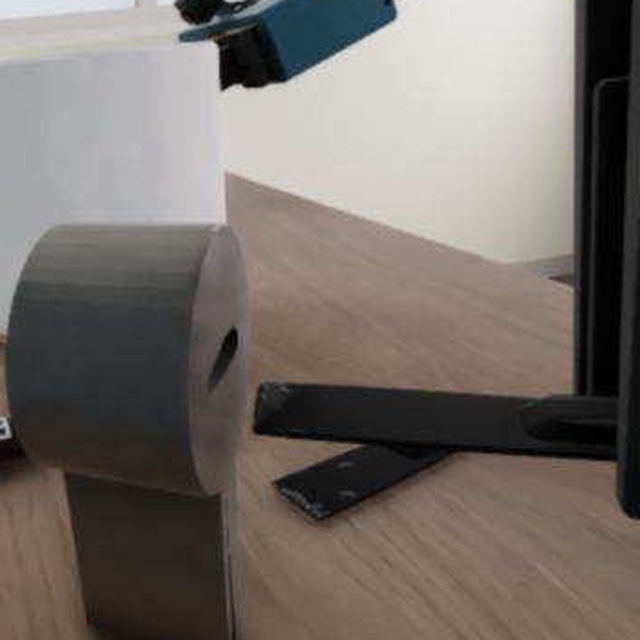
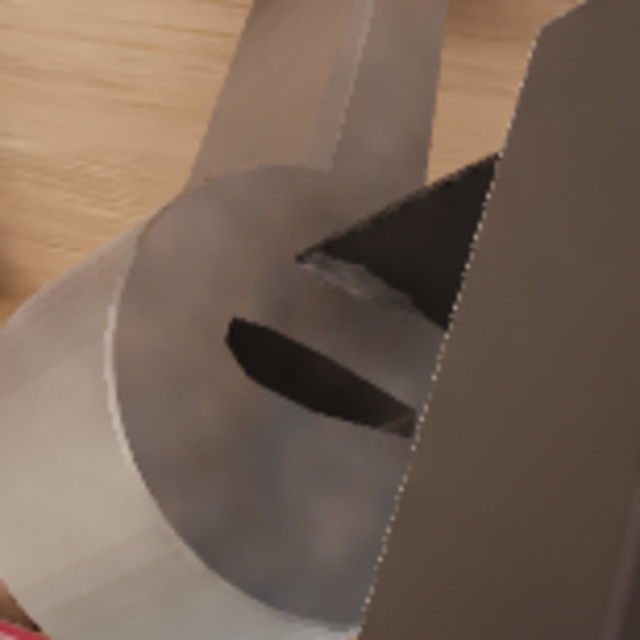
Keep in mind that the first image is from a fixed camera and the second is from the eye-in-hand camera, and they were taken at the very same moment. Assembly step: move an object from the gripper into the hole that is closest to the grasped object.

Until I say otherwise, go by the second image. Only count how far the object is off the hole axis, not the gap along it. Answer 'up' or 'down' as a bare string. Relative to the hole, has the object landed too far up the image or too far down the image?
up
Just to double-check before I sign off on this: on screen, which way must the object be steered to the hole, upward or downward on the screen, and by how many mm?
Downward, 4.2 mm
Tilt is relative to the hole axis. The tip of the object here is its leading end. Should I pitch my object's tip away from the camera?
No.
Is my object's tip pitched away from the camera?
Yes.
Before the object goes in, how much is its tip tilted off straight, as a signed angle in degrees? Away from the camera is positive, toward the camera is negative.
+2.7°
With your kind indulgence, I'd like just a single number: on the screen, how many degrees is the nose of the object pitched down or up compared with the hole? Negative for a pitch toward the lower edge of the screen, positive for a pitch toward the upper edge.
+2.5°
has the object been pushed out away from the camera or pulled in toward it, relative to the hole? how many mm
pushed out away from the camera, 5.1 mm
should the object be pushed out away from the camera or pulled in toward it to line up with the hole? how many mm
pulled in toward the camera, 5.1 mm
